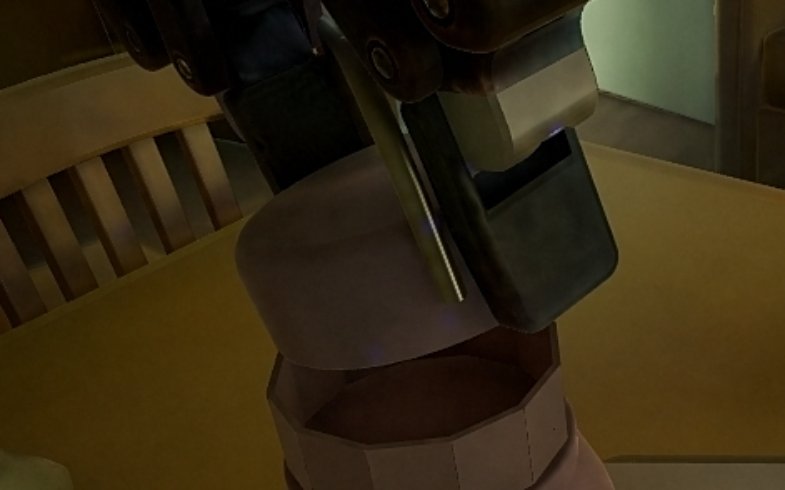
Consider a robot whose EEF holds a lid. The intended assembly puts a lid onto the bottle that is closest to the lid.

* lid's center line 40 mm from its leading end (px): (345, 58)
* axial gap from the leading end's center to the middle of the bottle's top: 14 mm
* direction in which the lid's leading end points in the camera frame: [0.28, 0.83, 0.48]
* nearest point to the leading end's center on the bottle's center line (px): (404, 291)
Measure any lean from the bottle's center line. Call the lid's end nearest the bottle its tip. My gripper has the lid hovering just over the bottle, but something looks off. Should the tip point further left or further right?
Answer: Further left.
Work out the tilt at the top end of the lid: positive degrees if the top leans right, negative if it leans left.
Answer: -12°
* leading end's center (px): (436, 278)
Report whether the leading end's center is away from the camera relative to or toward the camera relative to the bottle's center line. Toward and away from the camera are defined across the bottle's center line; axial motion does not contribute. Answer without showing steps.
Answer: away
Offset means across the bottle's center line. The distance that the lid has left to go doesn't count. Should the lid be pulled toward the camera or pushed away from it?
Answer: pulled
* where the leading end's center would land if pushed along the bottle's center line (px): (447, 342)
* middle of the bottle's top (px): (416, 356)
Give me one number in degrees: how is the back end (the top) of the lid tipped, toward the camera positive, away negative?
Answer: -8°
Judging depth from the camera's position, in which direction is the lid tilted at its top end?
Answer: Away from the camera's position
